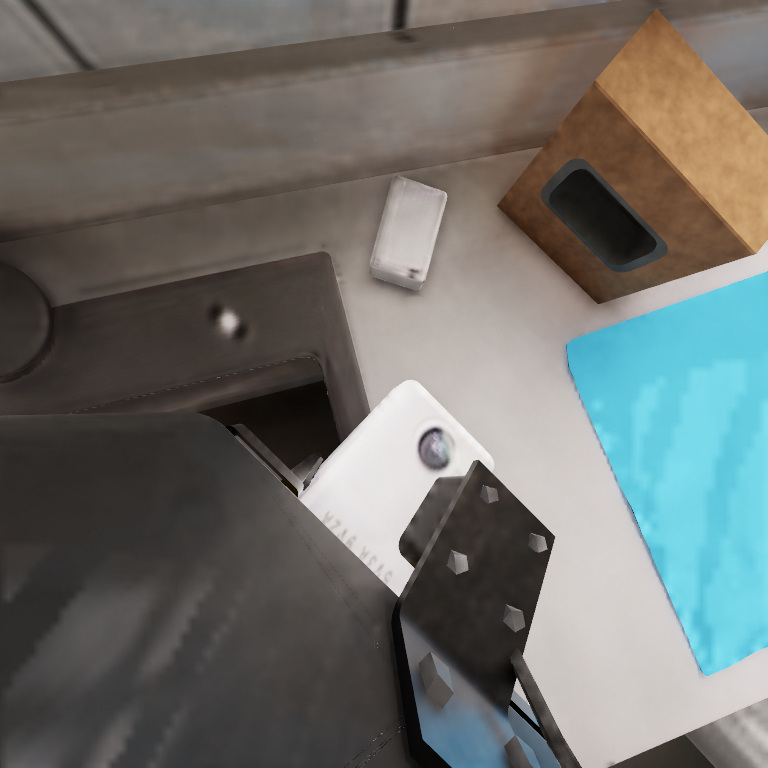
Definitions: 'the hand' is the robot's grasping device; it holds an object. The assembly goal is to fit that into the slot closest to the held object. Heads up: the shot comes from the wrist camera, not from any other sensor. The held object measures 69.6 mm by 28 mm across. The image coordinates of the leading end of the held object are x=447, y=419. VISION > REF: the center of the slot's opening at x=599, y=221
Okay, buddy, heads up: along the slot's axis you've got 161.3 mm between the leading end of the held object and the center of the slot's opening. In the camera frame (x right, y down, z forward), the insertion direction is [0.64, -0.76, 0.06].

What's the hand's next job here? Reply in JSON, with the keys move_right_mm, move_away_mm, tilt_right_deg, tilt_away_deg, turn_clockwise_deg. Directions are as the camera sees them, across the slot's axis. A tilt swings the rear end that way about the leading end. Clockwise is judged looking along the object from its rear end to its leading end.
{"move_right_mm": -4.3, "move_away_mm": 4.1, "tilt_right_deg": 0, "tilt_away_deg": 18, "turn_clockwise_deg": 2}

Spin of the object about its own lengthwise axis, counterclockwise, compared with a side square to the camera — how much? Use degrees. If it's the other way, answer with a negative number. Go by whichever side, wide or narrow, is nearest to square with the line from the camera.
-19.0

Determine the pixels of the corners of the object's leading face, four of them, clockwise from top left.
x=402, y=385, x=416, y=376, x=497, y=458, x=473, y=456

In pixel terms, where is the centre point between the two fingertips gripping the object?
x=356, y=522

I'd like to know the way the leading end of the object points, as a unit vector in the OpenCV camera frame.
[0.66, -0.67, 0.35]

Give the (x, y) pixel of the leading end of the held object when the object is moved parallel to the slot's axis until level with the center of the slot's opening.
x=610, y=219
